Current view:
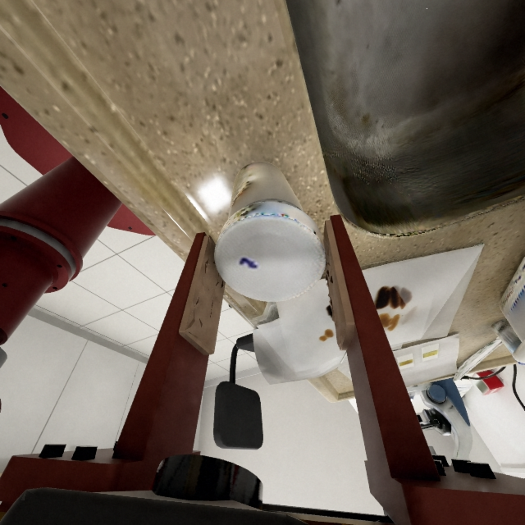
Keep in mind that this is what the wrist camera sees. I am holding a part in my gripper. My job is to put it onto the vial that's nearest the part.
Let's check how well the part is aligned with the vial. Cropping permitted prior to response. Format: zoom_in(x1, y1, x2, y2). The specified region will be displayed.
zoom_in(170, 150, 340, 320)
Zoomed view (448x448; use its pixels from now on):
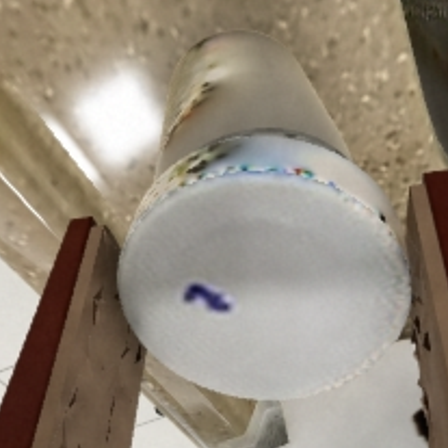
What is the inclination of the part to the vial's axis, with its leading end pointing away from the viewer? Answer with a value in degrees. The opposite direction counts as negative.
7
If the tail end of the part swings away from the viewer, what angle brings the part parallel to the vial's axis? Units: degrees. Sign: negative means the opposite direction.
7
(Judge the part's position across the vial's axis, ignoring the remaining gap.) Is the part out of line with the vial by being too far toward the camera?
Yes
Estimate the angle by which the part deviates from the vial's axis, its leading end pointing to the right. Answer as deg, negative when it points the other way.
9
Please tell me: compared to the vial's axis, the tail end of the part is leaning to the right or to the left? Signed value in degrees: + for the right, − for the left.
-9
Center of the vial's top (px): [261, 227]
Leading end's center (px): [265, 264]
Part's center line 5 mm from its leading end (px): [263, 283]
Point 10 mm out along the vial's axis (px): [267, 264]
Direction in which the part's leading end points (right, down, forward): [0.08, -0.62, 0.78]
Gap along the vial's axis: 15 mm
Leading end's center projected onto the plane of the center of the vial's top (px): [255, 209]
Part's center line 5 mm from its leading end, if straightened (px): [269, 286]
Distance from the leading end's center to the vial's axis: 4 mm
